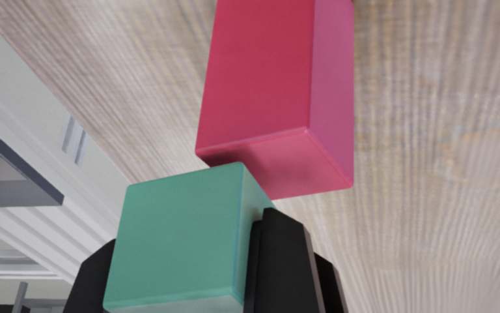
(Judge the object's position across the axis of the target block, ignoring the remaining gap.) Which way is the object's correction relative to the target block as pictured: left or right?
Right
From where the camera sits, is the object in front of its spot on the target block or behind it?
behind
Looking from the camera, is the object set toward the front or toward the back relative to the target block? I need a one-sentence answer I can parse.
It is set toward the back.
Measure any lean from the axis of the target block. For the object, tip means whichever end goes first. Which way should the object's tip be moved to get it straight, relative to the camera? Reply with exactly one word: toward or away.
toward
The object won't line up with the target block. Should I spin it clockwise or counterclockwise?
Spin it 5° counterclockwise.
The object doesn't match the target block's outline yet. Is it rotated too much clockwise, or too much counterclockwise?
It's rotated too much clockwise.
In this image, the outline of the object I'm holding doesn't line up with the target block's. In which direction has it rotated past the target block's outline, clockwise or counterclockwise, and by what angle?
Clockwise, 5°.
